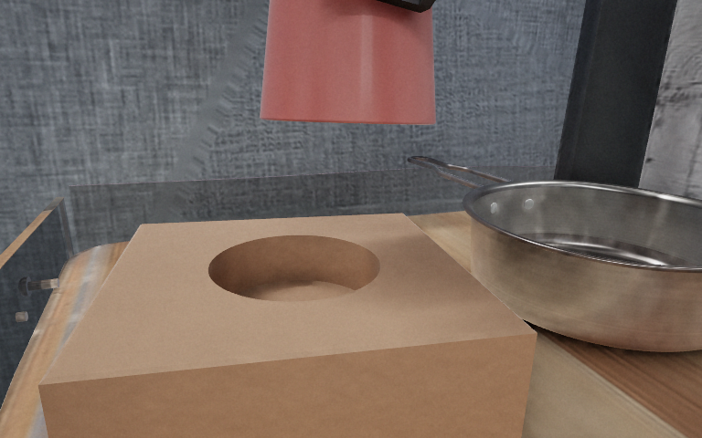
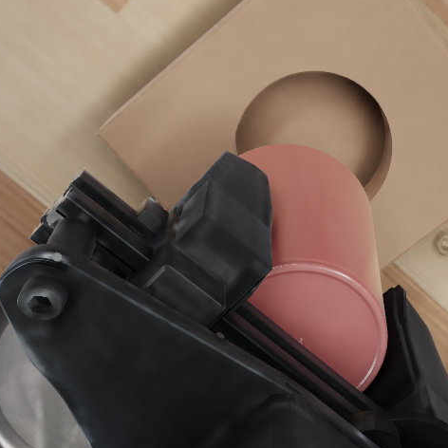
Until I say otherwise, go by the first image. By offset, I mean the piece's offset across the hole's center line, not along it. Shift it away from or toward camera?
Toward

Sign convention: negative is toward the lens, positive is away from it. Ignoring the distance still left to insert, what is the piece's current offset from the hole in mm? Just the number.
4.7

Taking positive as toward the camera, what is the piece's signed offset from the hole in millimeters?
-4.7 mm

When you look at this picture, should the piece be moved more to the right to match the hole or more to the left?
left

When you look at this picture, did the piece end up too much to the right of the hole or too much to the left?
right

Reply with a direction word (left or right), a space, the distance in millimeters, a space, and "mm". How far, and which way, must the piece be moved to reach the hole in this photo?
left 12.7 mm

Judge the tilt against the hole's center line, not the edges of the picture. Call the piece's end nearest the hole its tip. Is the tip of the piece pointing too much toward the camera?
Yes

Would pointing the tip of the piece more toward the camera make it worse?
Yes

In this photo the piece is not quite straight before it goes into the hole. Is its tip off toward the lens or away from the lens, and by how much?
Toward the lens, 4.9°
